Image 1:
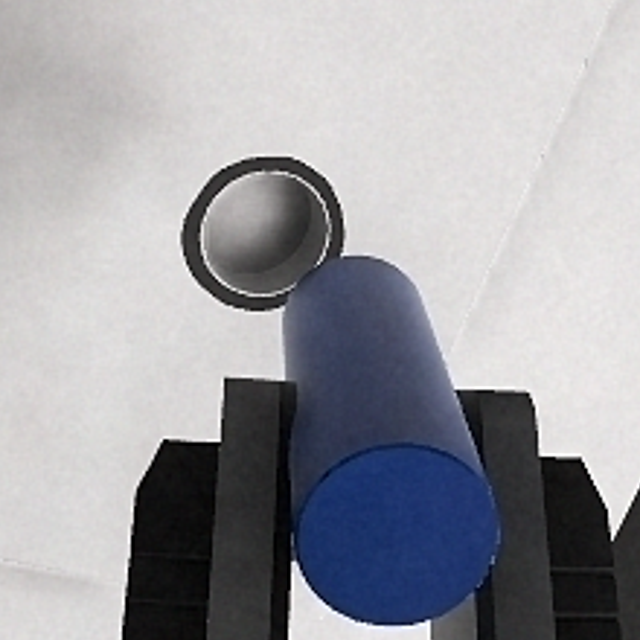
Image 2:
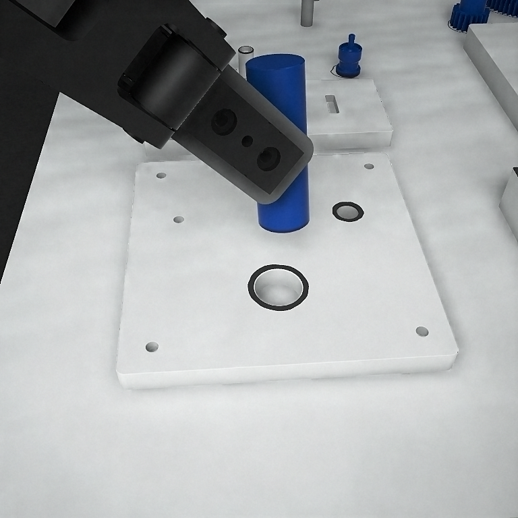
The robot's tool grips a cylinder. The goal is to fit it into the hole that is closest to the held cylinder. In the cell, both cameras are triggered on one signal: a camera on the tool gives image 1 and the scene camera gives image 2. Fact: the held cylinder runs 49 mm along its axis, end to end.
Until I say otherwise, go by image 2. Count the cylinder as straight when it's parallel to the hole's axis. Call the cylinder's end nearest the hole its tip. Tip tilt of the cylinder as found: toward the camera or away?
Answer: As found, the tip is tilted 13° toward the camera.
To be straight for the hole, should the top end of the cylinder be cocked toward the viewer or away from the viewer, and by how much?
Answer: Toward the viewer, 13°
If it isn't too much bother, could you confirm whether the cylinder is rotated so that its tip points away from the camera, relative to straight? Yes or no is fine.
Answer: No
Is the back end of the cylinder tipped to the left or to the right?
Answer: left
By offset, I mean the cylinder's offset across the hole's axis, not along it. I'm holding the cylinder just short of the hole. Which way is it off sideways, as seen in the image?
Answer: Right.
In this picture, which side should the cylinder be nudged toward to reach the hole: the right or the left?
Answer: It should be nudged toward the left.
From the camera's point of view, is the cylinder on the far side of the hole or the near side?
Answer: The near side
